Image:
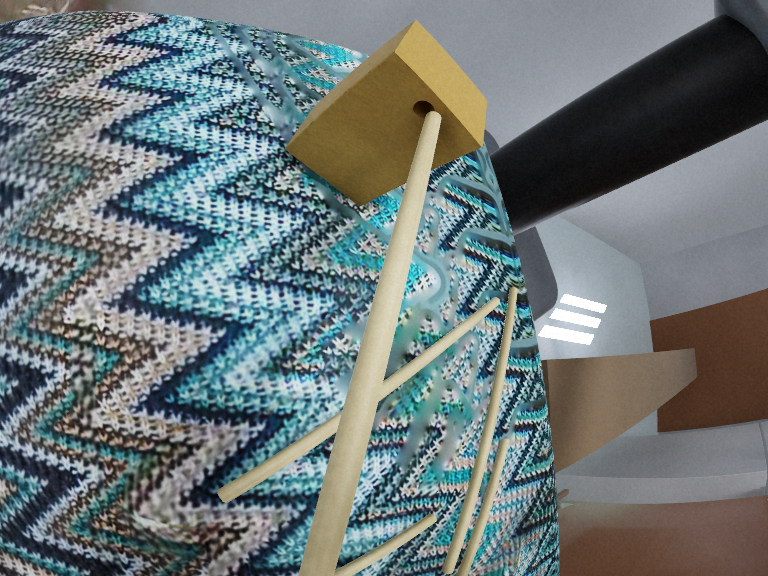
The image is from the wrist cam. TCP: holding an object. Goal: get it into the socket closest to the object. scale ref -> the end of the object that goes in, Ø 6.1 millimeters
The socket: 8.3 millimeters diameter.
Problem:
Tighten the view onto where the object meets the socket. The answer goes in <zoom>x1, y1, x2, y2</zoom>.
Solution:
<zoom>380, 70, 480, 170</zoom>
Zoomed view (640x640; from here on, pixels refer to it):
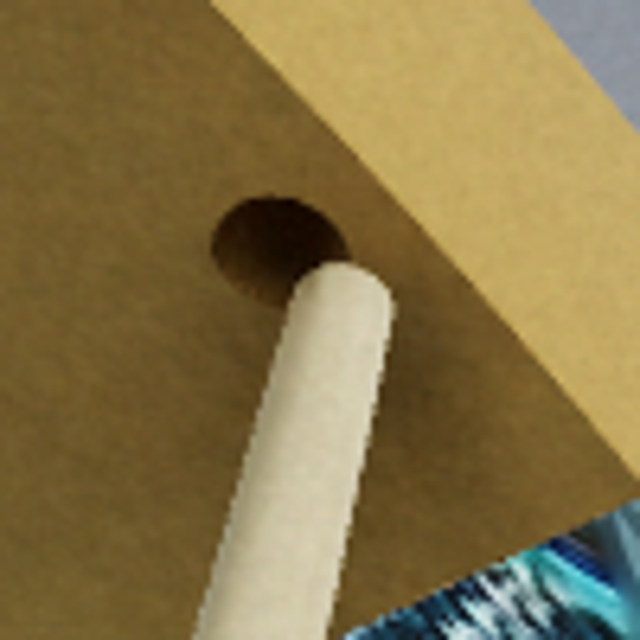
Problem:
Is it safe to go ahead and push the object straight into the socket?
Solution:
Not yet. Swing the object's back end 3° farther from the camera, pivoting on its leading end. Shift the object 5 mm left. Then push it straight in.
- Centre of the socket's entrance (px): (280, 253)
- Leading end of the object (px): (344, 298)
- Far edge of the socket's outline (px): (263, 305)
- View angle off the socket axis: 34°
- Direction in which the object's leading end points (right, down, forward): [0.23, -0.85, 0.47]
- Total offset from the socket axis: 5 mm
